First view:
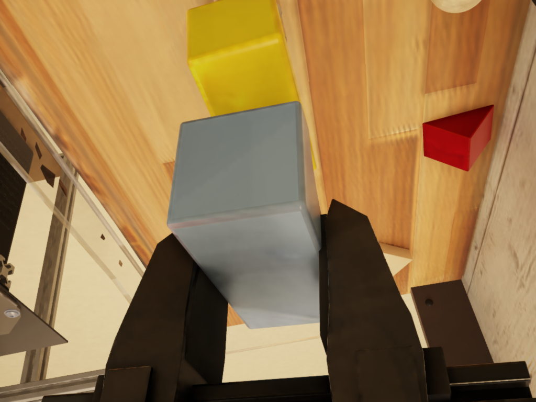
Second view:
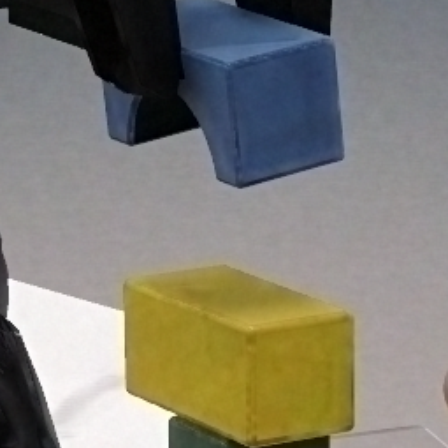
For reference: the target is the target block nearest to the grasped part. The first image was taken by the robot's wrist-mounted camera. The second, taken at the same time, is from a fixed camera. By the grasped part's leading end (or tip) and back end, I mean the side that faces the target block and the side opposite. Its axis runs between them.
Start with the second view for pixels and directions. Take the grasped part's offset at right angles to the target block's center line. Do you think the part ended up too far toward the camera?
No

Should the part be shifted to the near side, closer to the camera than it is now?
Yes

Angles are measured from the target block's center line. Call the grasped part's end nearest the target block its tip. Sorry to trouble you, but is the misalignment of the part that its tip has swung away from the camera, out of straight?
Yes

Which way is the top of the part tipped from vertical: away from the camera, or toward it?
toward

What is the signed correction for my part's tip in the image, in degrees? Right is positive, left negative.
-5°

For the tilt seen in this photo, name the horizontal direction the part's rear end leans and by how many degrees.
Left, 5°

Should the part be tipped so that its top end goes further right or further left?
right

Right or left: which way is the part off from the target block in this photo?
It's off to the left.

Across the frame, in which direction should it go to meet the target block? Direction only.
right

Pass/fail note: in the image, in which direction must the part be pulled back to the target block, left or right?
Right
